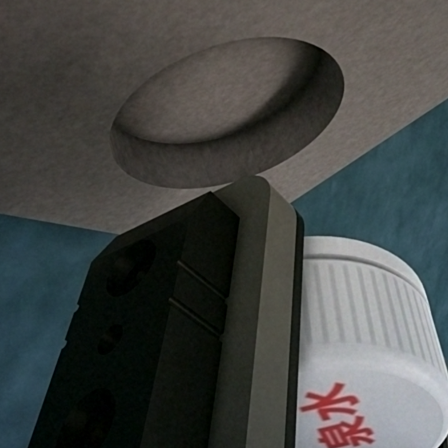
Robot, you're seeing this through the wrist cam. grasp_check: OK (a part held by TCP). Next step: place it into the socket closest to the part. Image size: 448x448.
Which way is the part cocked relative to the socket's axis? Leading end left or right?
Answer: right
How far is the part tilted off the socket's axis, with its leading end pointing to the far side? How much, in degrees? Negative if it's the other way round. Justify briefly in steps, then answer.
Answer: If it were straight, the part would be seen about 76° from end-on
It's seen about 53° from end-on
Its rear end leans 76 - 53 = 23° to the near side, so its leading end points to the far side
=> 23
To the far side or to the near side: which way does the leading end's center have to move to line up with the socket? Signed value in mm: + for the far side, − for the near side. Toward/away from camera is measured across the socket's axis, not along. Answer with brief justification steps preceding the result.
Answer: Leading end at x=305, y=320, socket at x=232, y=123
Gap along the axis ≈ 34.2 mm
Pushed straight in, it lands at x=232, y=122
Its miss has a component of 0.9 px to the near side
Scale that way ≈ 3.44 px/mm
Offset = 0.9 / 3.44 = 0.3 mm
=> 0.3
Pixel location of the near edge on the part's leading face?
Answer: x=286, y=236
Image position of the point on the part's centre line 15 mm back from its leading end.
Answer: x=318, y=424
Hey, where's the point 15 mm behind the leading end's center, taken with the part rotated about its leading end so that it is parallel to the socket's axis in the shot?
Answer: x=346, y=431
